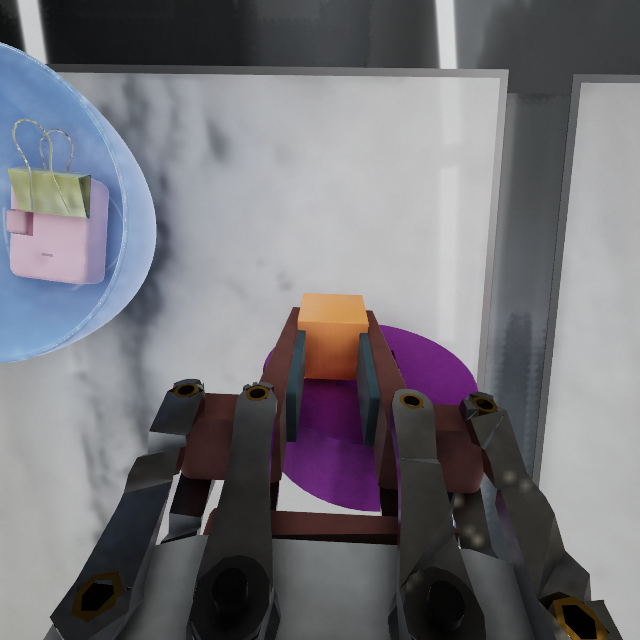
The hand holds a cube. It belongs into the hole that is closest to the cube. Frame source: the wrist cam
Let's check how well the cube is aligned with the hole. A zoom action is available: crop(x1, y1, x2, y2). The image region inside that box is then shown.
crop(210, 240, 440, 470)
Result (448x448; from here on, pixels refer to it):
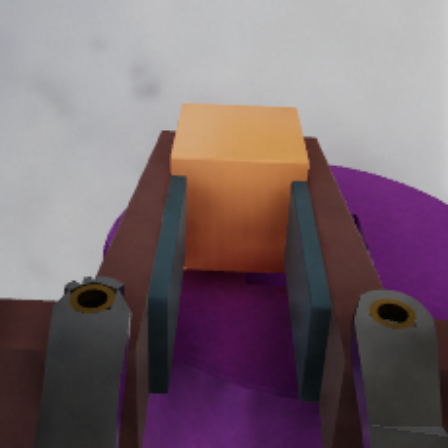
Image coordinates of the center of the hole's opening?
(306, 246)
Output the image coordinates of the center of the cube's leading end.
(234, 234)
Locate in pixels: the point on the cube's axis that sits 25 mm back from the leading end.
(239, 138)
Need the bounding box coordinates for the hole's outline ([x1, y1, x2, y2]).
[242, 210, 383, 289]
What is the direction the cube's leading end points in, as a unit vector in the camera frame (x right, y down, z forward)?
[-0.03, 0.90, 0.44]
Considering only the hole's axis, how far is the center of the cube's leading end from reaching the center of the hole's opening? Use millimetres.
2.1 mm
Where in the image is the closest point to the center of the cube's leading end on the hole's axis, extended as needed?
(307, 238)
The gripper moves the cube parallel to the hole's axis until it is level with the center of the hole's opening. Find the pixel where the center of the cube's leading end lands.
(233, 242)
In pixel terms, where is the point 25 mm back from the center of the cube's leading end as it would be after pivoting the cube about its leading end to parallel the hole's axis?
(239, 138)
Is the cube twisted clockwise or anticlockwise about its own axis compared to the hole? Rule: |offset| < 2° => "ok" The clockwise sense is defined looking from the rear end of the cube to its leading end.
ok
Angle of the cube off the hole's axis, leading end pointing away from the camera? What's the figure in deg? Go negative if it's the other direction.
1
